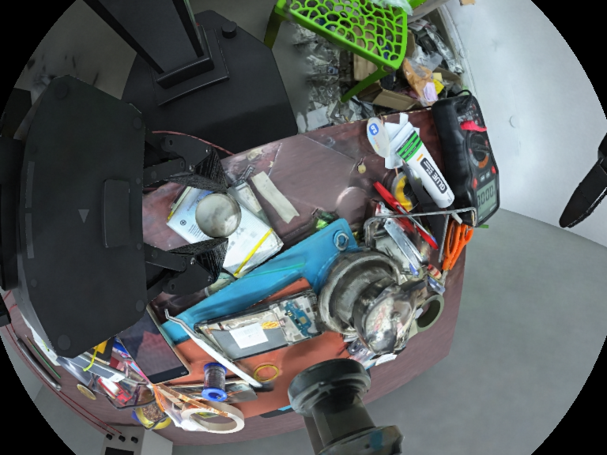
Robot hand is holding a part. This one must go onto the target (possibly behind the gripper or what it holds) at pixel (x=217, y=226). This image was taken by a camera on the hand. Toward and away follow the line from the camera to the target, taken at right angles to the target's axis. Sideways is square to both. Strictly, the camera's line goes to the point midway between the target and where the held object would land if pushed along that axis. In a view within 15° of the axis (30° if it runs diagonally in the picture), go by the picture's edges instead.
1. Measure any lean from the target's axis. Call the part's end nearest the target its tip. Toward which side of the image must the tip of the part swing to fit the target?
Left
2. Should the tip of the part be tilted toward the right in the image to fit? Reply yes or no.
no
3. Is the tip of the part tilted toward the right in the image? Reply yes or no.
yes
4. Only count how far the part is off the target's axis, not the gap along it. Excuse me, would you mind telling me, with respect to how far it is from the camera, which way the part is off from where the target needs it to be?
Too near the camera
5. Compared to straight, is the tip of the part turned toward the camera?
No
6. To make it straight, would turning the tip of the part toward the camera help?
Yes
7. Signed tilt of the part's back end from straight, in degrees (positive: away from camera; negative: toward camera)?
-12°
